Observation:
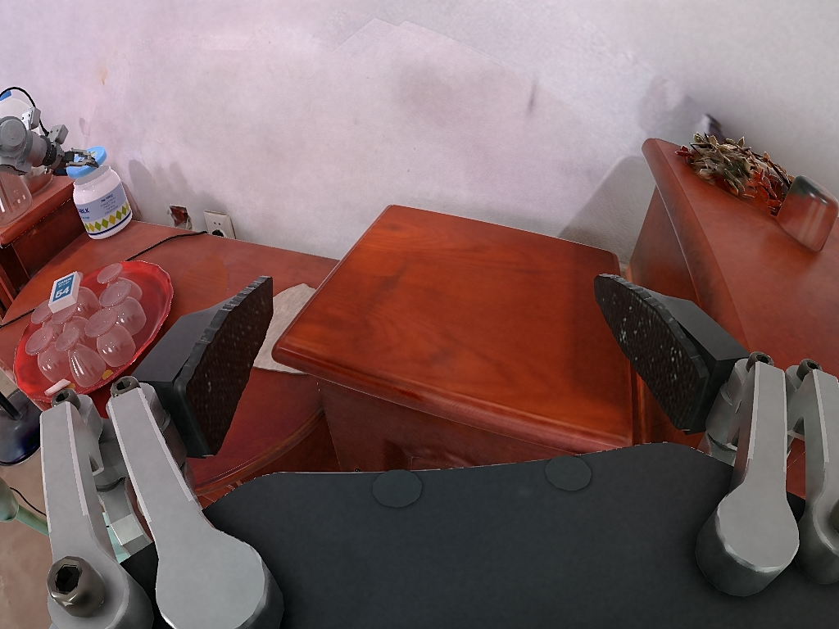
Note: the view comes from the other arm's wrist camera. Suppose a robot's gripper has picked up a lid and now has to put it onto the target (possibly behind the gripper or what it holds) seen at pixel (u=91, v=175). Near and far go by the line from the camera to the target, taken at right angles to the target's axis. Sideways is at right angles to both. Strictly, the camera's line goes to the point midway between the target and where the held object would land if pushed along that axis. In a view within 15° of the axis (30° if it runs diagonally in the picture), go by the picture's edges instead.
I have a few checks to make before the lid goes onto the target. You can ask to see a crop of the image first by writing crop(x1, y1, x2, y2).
crop(40, 120, 140, 220)
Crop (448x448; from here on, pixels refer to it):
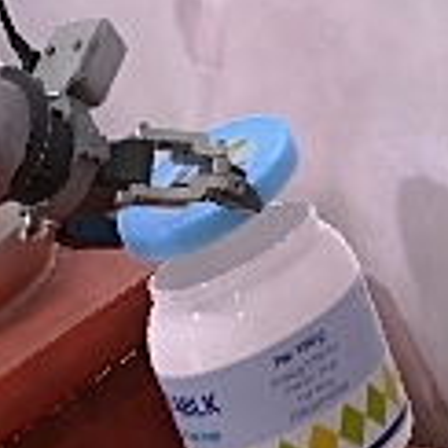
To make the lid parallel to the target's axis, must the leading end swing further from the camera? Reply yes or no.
no
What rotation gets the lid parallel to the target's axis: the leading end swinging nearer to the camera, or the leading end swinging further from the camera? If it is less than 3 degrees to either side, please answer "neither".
nearer
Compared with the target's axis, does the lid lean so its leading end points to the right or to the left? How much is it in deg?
right, 5 degrees
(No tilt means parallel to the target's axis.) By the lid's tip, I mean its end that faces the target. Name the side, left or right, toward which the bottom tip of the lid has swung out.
right
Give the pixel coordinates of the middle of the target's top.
[230, 245]
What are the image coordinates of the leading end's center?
[212, 197]
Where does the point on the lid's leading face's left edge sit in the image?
[126, 249]
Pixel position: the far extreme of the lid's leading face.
[199, 162]
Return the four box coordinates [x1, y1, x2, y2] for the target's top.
[148, 199, 313, 294]
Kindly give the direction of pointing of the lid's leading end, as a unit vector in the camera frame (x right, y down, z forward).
[-0.08, 0.58, 0.81]
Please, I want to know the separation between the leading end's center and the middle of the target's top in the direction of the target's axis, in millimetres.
31.8 mm
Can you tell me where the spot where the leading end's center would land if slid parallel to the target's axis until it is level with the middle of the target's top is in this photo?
[229, 245]
